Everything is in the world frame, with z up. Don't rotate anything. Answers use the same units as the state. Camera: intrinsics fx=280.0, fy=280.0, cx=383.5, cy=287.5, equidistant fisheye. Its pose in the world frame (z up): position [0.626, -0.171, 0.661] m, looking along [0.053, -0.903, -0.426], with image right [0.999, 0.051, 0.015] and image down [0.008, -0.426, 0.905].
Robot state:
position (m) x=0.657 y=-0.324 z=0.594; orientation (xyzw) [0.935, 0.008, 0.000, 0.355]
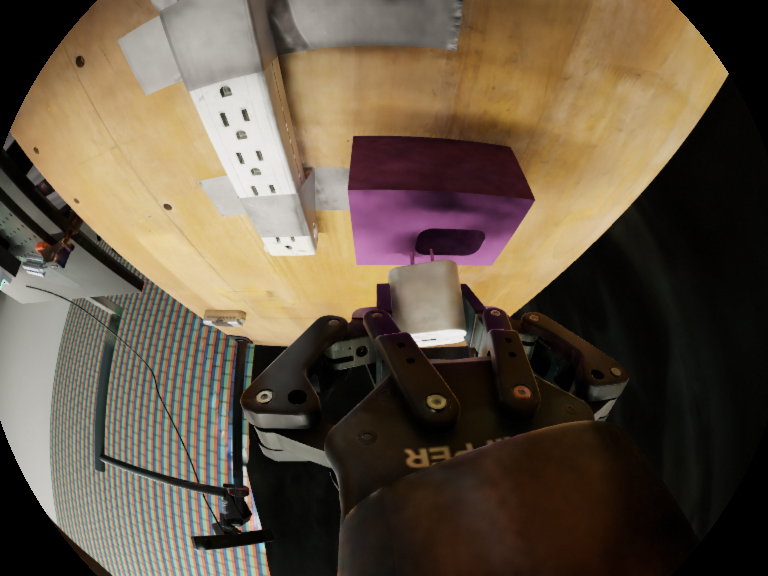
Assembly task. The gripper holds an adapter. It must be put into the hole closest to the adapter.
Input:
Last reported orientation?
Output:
[0.935, 0.008, 0.000, 0.355]

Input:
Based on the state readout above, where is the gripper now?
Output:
x=0.657 y=-0.324 z=0.594
